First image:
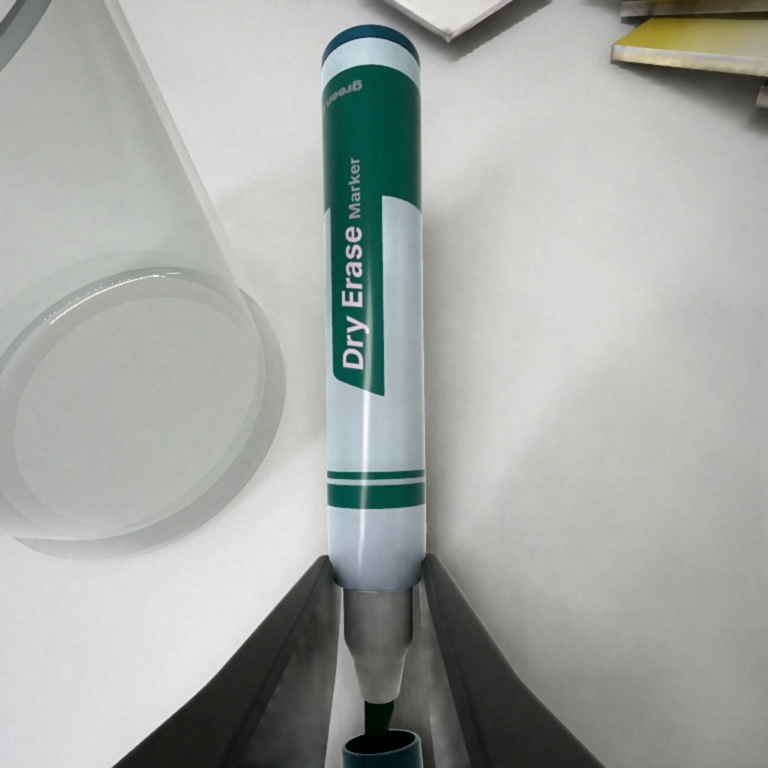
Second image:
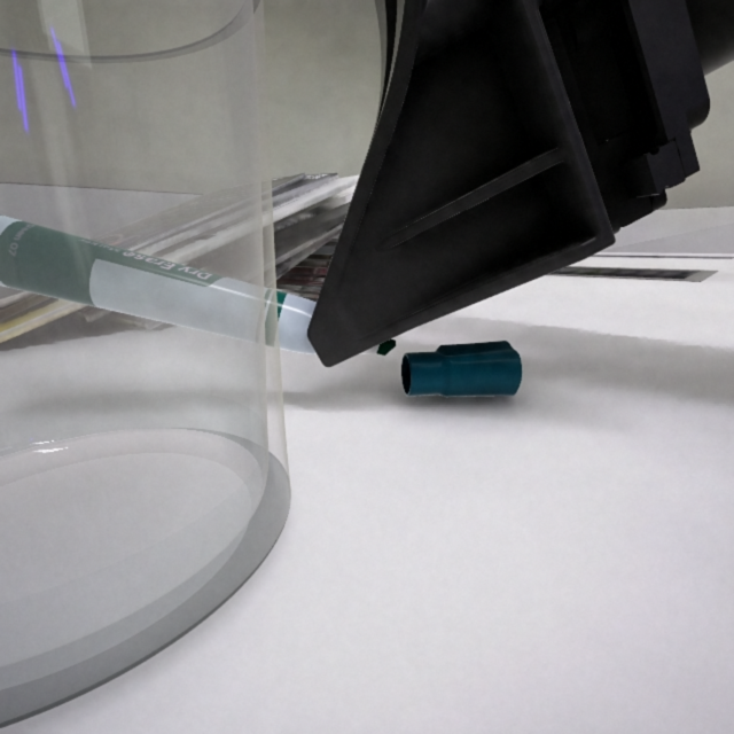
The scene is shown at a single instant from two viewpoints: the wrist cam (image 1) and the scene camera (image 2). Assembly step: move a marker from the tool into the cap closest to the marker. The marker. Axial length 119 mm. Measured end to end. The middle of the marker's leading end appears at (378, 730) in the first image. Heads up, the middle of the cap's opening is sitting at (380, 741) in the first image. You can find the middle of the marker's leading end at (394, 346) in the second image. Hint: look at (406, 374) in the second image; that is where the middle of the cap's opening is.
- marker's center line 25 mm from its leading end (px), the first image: (376, 568)
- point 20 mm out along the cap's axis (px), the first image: (370, 615)
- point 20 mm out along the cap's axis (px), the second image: (343, 377)
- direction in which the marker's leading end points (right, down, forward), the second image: [0.96, 0.23, 0.12]
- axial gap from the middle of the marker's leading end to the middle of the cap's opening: 3.8 mm
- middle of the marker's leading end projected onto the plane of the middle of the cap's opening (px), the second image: (406, 346)
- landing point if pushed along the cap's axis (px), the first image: (380, 759)
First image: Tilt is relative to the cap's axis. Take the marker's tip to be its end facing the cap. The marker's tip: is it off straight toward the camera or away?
Away, by 16°.
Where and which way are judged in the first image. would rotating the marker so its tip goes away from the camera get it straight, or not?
no
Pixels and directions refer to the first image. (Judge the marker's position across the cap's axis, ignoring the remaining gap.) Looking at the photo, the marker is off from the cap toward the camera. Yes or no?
Yes
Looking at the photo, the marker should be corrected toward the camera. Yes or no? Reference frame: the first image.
No
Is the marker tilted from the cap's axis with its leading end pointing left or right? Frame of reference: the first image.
left
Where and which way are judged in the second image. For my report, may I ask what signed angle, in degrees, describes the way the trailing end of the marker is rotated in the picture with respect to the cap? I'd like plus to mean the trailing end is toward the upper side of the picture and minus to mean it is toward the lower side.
+16°
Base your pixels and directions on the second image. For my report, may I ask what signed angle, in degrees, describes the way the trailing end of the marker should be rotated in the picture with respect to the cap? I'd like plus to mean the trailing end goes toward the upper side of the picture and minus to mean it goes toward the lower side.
-16°
